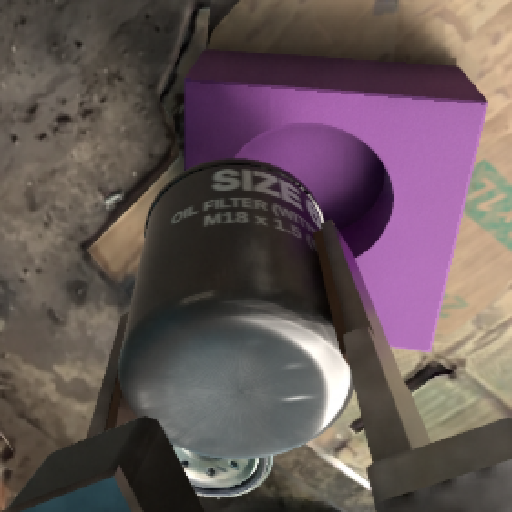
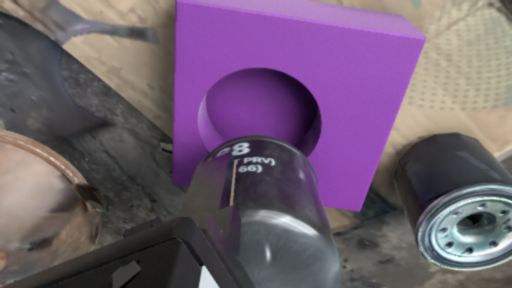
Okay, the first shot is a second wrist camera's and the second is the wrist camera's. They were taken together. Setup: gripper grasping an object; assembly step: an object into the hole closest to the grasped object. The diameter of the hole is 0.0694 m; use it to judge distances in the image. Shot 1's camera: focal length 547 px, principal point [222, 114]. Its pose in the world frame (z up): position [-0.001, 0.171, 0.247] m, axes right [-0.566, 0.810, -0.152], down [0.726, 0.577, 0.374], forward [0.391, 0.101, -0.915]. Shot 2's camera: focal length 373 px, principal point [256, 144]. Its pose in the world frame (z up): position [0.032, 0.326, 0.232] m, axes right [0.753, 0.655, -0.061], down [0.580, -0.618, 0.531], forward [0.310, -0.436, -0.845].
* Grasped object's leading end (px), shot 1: [234, 232]
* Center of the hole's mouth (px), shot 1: [306, 200]
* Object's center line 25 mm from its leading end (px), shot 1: [235, 278]
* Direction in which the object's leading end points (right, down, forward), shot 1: [0.01, -0.43, 0.90]
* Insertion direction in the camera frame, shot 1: [0.15, -0.37, 0.91]
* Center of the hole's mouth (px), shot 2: [259, 126]
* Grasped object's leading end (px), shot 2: [255, 190]
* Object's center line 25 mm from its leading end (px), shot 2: [255, 217]
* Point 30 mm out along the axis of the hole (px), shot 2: [255, 156]
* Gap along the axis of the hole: 24 mm
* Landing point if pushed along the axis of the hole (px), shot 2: [257, 165]
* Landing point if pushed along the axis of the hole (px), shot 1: [242, 199]

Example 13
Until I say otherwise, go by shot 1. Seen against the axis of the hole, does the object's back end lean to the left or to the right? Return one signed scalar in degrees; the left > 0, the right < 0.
-9

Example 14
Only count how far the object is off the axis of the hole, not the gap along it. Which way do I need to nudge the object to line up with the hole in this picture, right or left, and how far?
Right, 26 mm

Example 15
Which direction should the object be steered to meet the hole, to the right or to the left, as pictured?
It should be steered to the right.

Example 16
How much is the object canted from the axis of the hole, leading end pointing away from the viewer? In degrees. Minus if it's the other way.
-3

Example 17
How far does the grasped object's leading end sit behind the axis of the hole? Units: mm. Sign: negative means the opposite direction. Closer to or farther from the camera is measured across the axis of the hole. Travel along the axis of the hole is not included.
4

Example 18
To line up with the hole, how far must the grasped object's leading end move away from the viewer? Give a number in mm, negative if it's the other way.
-4
